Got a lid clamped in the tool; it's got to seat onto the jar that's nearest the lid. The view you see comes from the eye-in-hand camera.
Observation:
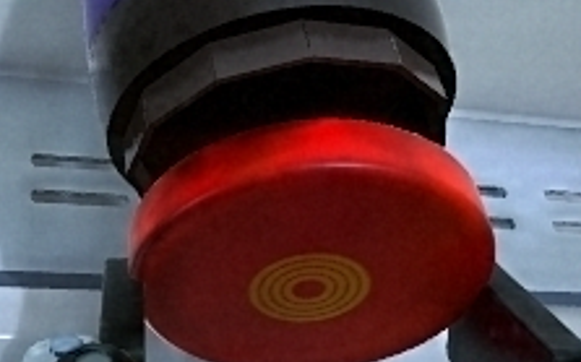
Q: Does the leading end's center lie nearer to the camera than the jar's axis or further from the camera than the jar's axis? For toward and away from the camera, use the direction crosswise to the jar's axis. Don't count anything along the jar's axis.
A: further

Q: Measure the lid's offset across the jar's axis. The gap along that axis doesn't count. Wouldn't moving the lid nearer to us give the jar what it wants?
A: Yes

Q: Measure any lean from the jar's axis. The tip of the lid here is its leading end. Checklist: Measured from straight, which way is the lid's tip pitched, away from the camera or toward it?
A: The tip is pitched 10° away from the camera.

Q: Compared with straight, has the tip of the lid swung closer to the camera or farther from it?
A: farther

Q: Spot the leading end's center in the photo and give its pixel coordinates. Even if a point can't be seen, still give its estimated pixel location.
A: (299, 239)

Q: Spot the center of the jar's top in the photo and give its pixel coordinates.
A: (285, 161)

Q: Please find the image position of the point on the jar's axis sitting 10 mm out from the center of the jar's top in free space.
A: (297, 209)

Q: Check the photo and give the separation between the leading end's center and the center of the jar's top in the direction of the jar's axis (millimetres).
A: 8.8

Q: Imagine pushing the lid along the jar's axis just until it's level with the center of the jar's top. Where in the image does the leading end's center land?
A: (290, 199)
